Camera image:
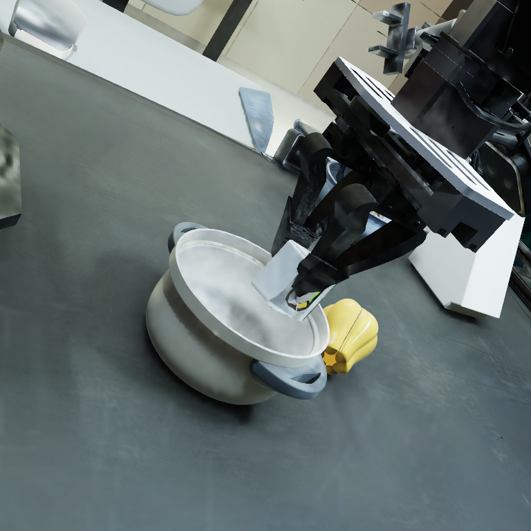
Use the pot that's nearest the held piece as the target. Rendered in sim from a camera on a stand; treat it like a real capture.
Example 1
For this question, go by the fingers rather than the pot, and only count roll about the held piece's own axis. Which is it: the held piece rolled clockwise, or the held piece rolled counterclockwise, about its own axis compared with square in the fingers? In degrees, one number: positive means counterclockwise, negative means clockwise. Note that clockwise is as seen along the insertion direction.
12
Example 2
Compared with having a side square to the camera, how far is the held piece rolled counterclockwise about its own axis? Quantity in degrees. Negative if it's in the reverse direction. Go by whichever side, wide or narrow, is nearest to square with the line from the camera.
-35
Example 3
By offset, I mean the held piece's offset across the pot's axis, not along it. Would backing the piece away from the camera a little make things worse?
No
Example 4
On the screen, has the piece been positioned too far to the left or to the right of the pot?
It has been positioned too far to the right.
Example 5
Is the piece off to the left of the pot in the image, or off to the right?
It's off to the right.
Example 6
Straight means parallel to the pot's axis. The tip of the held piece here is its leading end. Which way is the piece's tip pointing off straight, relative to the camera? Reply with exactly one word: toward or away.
toward
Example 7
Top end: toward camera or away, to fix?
toward
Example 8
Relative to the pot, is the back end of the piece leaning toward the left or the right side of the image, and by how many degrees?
Toward the right side, 5 degrees
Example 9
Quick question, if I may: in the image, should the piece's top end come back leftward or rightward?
It should come back 5° leftward.
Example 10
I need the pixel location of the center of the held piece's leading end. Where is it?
(276, 303)
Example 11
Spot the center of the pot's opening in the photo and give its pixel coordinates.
(255, 289)
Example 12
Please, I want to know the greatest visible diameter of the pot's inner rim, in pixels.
176
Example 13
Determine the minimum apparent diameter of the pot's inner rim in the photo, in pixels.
81
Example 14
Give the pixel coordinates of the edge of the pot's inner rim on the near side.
(226, 324)
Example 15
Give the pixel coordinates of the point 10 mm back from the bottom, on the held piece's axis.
(286, 291)
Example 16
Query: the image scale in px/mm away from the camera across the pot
0.7
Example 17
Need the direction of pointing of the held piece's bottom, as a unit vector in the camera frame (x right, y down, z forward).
[-0.66, 0.73, 0.19]
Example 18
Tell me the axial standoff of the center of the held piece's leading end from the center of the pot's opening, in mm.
8.3
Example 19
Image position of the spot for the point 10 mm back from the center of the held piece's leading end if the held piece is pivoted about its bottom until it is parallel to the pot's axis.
(285, 291)
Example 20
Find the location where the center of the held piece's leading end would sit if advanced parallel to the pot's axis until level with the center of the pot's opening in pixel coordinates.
(268, 312)
